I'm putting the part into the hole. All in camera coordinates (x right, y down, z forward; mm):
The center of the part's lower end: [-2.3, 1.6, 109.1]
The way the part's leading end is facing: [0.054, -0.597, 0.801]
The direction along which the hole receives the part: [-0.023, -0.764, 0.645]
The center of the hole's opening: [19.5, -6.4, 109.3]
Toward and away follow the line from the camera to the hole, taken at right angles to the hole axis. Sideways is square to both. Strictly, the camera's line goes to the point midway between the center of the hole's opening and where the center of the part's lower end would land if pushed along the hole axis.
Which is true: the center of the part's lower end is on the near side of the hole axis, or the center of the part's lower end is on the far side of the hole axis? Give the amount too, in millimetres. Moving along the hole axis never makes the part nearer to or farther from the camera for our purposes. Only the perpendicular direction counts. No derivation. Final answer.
2.2 mm to the far side

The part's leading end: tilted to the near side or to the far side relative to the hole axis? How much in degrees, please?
13.6° to the far side

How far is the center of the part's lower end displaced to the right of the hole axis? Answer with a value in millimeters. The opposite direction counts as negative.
-22.4

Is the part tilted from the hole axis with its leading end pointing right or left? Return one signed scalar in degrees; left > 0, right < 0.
-2.7
